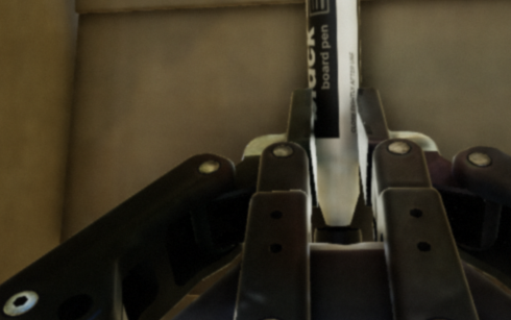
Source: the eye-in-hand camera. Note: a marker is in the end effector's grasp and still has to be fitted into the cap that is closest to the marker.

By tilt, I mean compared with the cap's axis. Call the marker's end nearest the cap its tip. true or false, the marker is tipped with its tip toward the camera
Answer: false
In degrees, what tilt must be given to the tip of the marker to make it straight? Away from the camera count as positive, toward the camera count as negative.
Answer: -7.7°
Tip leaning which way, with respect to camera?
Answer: Away from the camera.
